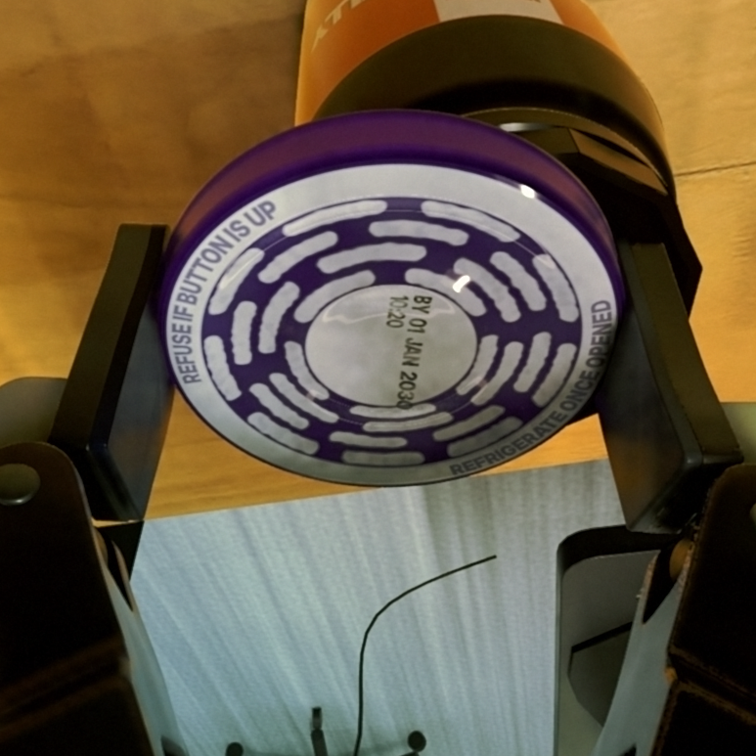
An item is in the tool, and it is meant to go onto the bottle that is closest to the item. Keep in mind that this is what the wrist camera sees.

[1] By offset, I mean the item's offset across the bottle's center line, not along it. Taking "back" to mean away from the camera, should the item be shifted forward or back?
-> back
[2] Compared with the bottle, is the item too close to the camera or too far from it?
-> Too close
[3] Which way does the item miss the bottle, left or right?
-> left
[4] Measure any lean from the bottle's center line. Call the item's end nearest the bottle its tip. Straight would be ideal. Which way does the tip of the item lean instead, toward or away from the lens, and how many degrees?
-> Toward the lens, 2.2°
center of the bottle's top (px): [508, 319]
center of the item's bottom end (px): [389, 309]
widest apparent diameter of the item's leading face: 454 px
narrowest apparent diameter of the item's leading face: 341 px
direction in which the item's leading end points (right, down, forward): [-0.01, -0.66, 0.75]
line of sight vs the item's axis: 42.5°
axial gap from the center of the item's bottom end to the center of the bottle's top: 3.6 mm
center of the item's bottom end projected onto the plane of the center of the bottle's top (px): [388, 294]
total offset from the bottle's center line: 19.9 mm
